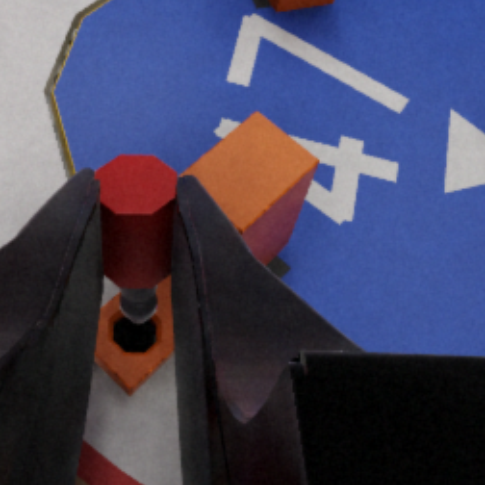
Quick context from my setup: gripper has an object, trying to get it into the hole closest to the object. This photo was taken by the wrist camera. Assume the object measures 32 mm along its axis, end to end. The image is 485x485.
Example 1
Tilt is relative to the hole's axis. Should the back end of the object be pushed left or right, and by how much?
Right, 7°
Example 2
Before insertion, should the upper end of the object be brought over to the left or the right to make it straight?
right
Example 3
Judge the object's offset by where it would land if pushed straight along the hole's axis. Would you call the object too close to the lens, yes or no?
Yes
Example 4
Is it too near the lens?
Yes
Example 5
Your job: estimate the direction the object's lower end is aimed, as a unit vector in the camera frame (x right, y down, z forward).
[0.01, 0.77, 0.64]
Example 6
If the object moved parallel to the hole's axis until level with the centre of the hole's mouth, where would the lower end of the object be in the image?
(134, 342)
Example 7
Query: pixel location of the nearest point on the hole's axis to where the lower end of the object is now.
(139, 305)
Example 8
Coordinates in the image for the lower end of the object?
(139, 318)
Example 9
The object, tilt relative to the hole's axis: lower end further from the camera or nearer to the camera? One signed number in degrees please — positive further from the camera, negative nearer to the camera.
-11
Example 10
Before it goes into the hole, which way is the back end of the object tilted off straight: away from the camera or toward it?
The back end is tilted 11° away from the camera.
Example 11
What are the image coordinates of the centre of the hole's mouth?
(135, 330)
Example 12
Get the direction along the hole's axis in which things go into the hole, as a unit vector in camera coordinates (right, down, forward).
[-0.09, 0.63, 0.78]
